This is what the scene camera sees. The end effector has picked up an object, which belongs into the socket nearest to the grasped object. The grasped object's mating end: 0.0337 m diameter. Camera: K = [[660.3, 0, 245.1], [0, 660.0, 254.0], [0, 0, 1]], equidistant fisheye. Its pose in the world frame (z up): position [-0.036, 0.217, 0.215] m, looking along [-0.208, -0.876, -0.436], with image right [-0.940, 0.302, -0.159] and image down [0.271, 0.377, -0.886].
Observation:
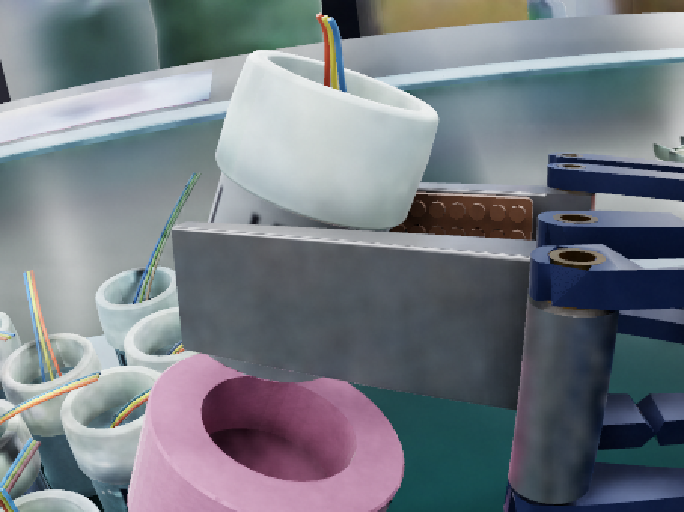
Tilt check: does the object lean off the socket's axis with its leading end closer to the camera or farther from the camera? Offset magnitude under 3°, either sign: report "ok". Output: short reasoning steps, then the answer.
If it were straight, the object would be seen about 60° from end-on
It's seen about 59° from end-on
Its back end leans 60 - 59 = 1° closer to the camera, so its leading end points farther from the camera
So: ok

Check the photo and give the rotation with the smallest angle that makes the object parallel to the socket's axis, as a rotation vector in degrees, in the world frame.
[1, 1, 0]

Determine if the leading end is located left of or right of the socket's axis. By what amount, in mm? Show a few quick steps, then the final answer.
Leading end at (261, 331), socket at (280, 424)
Gap along the axis ≈ 19.7 mm
Pushed straight in, it lands at (237, 406)
Its miss has a component of 46.3 px left
Scale that way ≈ 4.66 px/mm
Offset = 46.3 / 4.66 = 9.9 mm
So: left, 9.9 mm

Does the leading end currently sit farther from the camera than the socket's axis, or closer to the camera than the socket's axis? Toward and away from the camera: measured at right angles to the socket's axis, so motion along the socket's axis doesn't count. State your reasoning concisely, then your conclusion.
Leading end at (261, 331), socket at (280, 424)
Gap along the axis ≈ 19.7 mm
Pushed straight in, it lands at (237, 406)
Its miss has a component of 3.1 px farther from the camera
Scale that way ≈ 2.77 px/mm
Offset = 3.1 / 2.77 = 1.1 mm
So: farther

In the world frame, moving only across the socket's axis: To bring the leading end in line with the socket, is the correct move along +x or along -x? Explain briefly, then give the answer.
Move right ≈ 9.9 mm, along [-0.79, 0.49, -0.38]
Move farther from the camera ≈ -1.1 mm, along [-0.48, -0.87, -0.11]
x: 9.9 × -0.79 + -1.1 × -0.48 = -7.3 mm
So: -x

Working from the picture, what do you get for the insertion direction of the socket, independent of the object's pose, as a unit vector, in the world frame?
[0.39, -0.09, -0.92]

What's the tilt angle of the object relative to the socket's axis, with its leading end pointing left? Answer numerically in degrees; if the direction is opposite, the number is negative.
2

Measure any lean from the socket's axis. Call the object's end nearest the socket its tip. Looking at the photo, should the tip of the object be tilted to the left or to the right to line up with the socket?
To the right.

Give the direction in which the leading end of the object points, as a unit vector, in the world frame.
[0.40, -0.12, -0.91]

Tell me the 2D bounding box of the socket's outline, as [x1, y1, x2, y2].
[201, 375, 356, 481]

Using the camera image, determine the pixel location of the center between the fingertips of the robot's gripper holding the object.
(249, 255)

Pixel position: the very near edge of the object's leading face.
(242, 376)

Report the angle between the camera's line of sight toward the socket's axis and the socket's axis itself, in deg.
53°

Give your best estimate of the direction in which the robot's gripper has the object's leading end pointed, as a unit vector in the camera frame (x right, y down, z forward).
[-0.27, 0.87, 0.42]
